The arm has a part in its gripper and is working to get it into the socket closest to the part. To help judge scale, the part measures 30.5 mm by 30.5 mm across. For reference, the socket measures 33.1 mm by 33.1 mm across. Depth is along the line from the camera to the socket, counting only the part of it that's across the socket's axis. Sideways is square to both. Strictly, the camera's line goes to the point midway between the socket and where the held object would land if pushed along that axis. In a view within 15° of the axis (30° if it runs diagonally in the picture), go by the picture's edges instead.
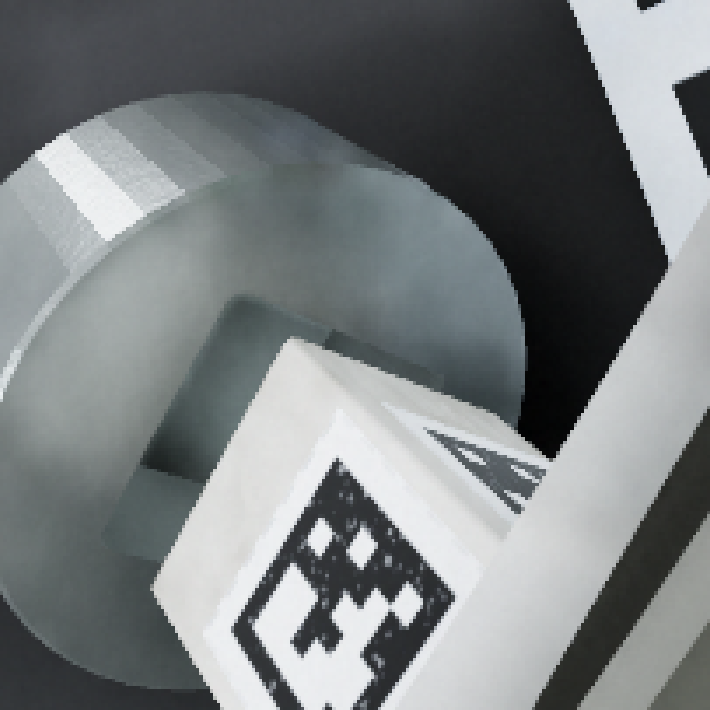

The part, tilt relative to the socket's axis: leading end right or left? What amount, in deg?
0 deg
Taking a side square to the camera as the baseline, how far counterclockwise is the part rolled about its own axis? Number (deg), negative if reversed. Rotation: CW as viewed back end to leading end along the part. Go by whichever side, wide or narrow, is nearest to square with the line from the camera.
+26
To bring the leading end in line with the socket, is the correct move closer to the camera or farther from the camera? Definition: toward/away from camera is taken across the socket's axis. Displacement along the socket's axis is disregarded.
Farther
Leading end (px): (328, 497)
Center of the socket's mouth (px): (279, 459)
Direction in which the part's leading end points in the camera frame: [-0.49, -0.42, 0.76]
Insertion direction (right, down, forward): [-0.50, -0.42, 0.76]
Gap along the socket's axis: 12.4 mm
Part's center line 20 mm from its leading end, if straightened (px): (430, 611)
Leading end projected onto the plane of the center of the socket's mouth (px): (277, 439)
